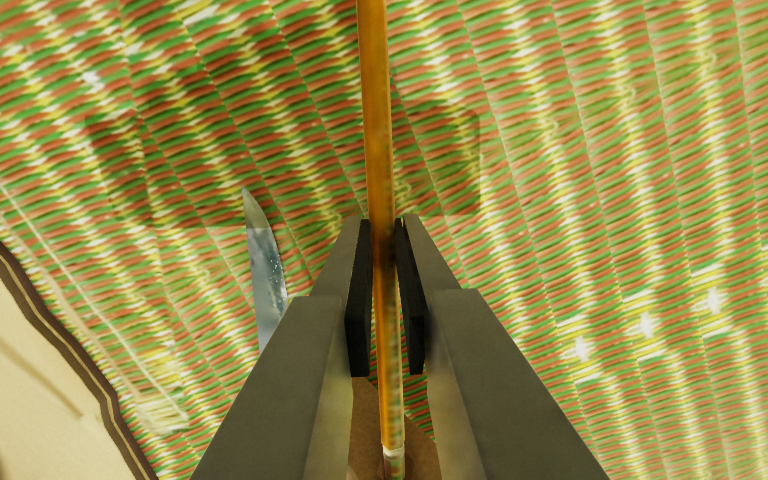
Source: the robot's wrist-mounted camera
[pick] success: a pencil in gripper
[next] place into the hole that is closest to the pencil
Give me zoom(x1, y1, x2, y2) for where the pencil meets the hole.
zoom(350, 380, 450, 480)
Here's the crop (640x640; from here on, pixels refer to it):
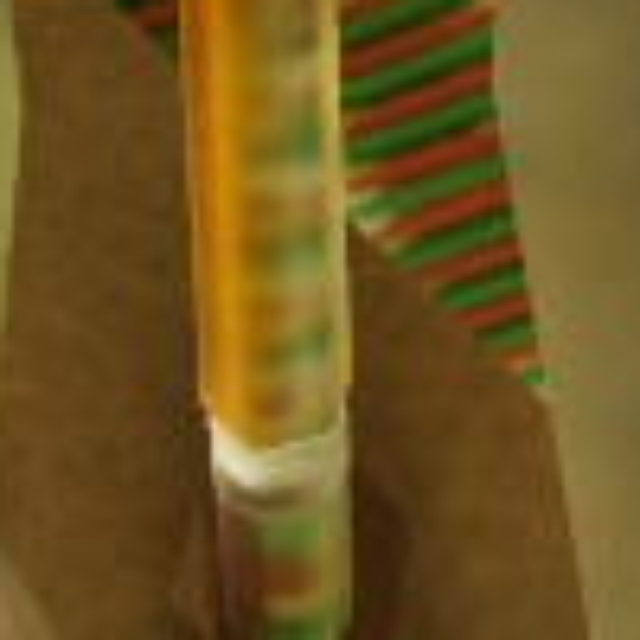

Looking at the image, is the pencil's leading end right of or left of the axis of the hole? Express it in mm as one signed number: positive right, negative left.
-0.4

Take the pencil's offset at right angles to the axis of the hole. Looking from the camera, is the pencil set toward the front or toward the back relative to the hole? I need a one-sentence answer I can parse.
It is set toward the front.

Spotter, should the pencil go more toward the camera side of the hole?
No

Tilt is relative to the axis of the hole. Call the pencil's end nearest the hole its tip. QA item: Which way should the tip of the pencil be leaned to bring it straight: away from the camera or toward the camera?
The tip should be leaned 3° away from the camera.

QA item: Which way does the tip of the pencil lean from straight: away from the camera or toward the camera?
The tip leans 3° toward the camera.
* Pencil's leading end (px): [288, 615]
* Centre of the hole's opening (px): [293, 559]
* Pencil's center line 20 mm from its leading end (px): [272, 284]
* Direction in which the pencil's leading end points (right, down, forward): [0.05, 0.99, 0.16]
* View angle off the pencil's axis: 40°
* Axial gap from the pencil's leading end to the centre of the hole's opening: 1.8 mm
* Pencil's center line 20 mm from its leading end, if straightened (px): [274, 302]
